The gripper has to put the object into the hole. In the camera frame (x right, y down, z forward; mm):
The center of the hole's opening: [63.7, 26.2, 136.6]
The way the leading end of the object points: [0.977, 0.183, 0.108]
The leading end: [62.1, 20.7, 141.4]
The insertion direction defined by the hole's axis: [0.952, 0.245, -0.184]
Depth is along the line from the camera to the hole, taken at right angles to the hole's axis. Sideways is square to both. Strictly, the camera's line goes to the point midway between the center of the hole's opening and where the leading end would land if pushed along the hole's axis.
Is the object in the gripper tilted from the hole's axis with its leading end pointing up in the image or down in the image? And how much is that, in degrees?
4.6 deg up
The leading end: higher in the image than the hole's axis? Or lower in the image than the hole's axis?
Higher
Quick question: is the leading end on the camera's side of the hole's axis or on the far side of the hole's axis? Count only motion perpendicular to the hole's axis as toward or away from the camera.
Far side
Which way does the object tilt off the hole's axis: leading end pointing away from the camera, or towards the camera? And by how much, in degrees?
16.6 deg away
